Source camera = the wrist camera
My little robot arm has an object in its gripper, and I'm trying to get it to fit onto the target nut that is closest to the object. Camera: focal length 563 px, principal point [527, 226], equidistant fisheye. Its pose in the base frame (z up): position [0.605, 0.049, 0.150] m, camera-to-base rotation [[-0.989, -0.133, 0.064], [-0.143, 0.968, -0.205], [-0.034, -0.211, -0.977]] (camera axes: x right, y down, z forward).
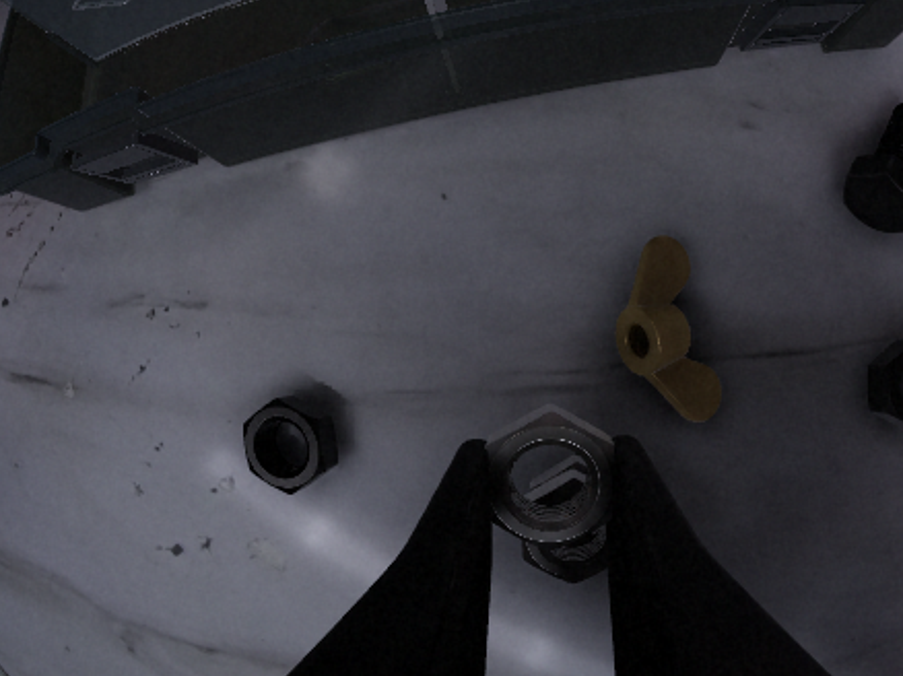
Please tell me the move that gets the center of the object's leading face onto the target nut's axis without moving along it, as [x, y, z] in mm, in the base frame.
[-8.2, 18.1, 0.0]
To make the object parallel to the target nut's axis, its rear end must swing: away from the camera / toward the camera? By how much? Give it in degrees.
toward, 2.8°
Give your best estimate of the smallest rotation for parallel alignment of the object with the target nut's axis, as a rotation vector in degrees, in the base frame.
[3, 1, 0]
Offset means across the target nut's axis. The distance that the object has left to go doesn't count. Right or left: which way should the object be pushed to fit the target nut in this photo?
It should be pushed to the right.
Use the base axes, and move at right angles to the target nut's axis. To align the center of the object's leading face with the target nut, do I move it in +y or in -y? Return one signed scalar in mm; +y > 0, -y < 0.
18.1
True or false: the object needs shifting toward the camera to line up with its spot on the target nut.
False
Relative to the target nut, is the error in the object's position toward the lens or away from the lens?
Toward the lens
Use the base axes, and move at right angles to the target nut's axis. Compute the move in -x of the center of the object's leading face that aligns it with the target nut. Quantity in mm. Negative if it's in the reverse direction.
8.2
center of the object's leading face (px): [549, 468]
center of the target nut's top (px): [573, 534]
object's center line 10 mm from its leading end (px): [550, 482]
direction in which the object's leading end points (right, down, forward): [0.02, 0.16, 0.99]
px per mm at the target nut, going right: 4.5
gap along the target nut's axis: 14.7 mm
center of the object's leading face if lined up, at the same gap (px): [576, 557]
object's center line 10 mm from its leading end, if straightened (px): [549, 480]
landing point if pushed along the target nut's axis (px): [549, 454]
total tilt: 2.9°
